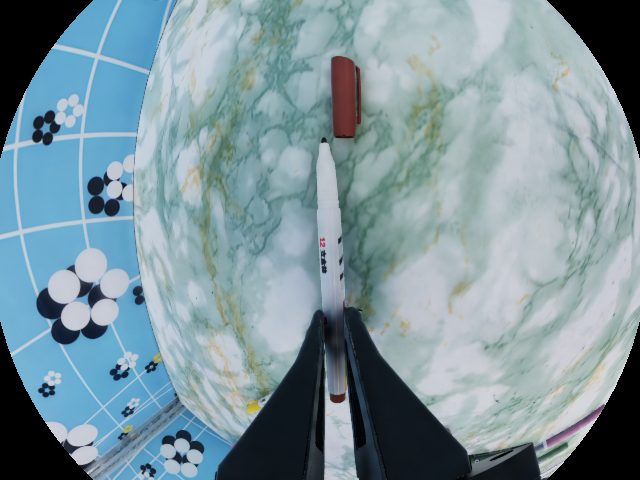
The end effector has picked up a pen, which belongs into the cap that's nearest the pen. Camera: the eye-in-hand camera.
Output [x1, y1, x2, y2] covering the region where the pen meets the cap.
[270, 100, 390, 220]
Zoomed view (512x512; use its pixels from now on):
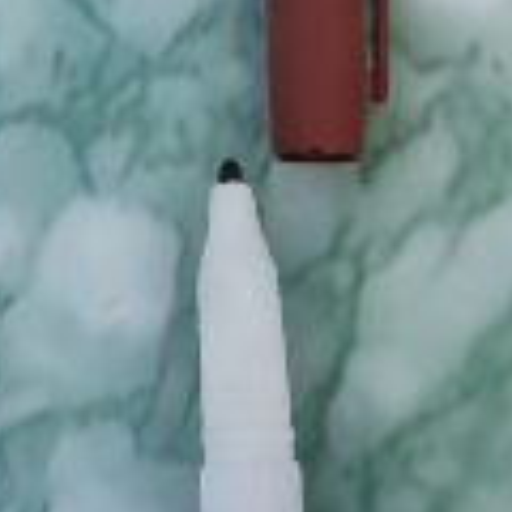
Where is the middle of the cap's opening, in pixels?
(317, 157)
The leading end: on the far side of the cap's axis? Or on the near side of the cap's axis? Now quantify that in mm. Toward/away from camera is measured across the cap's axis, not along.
Can't tell exactly from this view: somewhere between 14.0 mm to the near side and 1.0 mm to the near side. A closer look or another angle would help.
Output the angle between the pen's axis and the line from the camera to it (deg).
68°
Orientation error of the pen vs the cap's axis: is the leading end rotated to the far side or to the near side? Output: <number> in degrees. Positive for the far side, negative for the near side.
+14
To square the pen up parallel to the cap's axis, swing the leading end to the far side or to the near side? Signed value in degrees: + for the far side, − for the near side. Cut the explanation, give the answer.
-14
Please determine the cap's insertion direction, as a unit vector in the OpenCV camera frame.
[-0.01, -0.96, -0.30]
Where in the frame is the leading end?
(229, 159)
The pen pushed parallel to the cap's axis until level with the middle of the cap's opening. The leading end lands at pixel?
(229, 149)
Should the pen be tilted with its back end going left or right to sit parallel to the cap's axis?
left
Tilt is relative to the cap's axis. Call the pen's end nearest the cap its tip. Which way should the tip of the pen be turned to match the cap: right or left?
Right
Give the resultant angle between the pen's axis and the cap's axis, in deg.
14°
